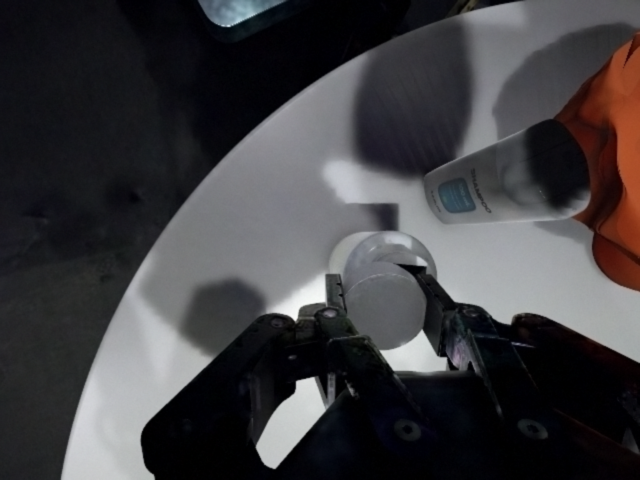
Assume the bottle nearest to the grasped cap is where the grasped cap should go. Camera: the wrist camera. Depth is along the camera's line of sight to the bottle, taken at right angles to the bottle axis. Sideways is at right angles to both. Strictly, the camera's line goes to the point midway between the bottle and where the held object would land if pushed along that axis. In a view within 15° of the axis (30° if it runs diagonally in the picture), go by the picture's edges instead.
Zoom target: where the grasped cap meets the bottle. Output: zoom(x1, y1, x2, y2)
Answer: zoom(290, 210, 490, 410)
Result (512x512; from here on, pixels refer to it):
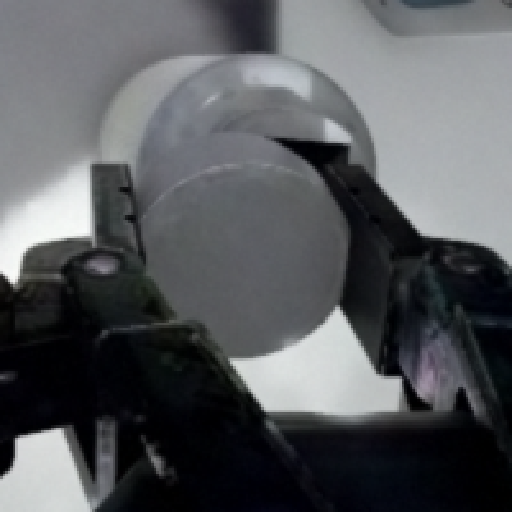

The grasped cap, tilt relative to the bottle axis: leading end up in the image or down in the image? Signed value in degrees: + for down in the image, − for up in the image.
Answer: -20

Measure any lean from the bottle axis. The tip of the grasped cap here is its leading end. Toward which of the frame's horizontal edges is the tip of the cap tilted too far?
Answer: Toward the top edge
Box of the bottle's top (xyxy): [215, 111, 372, 272]
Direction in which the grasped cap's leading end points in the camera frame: [-0.02, -0.35, 0.94]
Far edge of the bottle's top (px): [363, 227]
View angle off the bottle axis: 21 degrees
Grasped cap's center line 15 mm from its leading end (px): [239, 262]
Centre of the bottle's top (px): [294, 191]
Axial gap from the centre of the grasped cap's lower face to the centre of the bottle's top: 7 mm
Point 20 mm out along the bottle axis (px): [333, 208]

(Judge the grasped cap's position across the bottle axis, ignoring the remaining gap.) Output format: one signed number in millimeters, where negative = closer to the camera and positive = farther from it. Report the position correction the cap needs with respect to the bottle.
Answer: 13

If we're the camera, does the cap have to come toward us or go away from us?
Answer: away from us
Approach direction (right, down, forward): [-0.10, -0.01, 0.99]
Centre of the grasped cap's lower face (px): [224, 219]
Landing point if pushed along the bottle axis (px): [215, 213]

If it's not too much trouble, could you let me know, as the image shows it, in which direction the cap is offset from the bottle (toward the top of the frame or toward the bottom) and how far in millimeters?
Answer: Toward the bottom of the frame, 11 mm

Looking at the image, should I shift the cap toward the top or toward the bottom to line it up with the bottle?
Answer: Shift it toward the top of the image.
